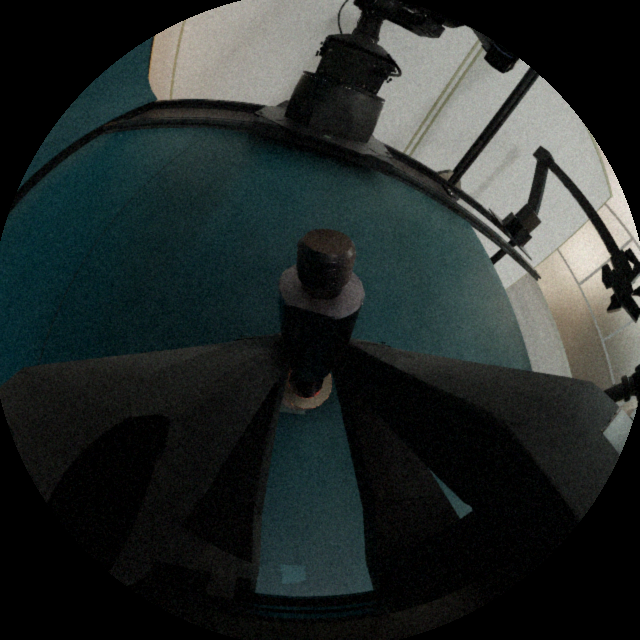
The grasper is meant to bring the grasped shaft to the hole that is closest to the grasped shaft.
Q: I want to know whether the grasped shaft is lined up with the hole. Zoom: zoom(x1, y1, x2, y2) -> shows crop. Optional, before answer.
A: zoom(260, 320, 400, 460)
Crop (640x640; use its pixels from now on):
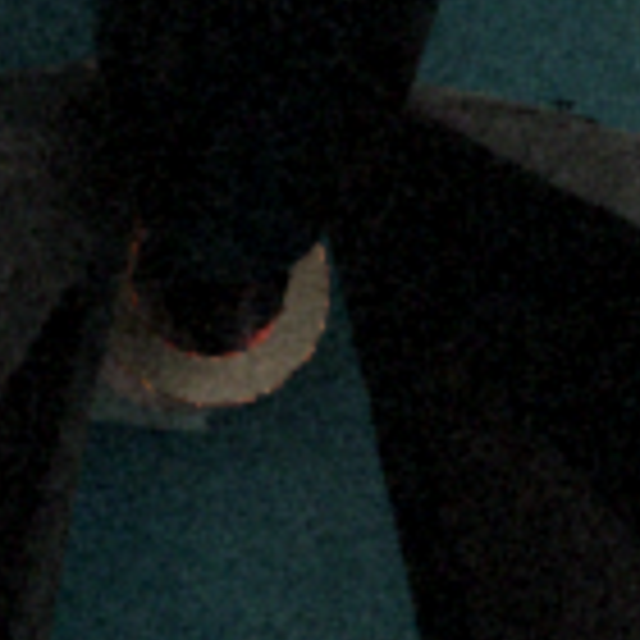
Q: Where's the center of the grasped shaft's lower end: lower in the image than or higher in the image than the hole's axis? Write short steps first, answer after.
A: Leading end at (222, 290), hole at (209, 278)
Gap along the axis ≈ 4.5 mm
Pushed straight in, it lands at (208, 300)
Its miss has a component of 21.6 px toward the bottom of the picture
Scale that way ≈ 9.97 px/mm
Offset = 21.6 / 9.97 = 2.2 mm
So: Lower
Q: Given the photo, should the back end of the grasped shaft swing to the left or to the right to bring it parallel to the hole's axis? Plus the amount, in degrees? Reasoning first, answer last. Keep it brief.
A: Leading end at (222, 290)
30 mm back along its center line: (246, 117)
If it were straight, that would be at (350, 195)
The difference has a component of 97.8 px to the left
At about 14.06 px/mm, that's 97.8 / 14.06 = 7.0 mm
Its back end leans asin(7.0 / 30) = 13° that way, so its leading end points to the right
So: Right, 13°
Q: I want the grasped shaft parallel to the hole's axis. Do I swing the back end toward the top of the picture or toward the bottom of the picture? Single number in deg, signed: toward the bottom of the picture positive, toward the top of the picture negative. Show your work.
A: Leading end at (222, 290)
30 mm back along its center line: (246, 117)
If it were straight, that would be at (350, 195)
The difference has a component of 73.3 px toward the top of the picture
At about 13.92 px/mm, that's 73.3 / 13.92 = 5.3 mm
Its back end leans asin(5.3 / 30) = 10° that way, so its leading end points toward the bottom of the picture
So: 10
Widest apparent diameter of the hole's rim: 158 px
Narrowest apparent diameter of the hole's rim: 146 px
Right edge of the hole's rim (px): (284, 285)
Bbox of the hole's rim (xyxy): [131, 203, 284, 356]
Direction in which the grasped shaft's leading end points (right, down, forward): [-0.10, 0.63, 0.77]
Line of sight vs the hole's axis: 21°
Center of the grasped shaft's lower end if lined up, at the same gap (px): (222, 268)
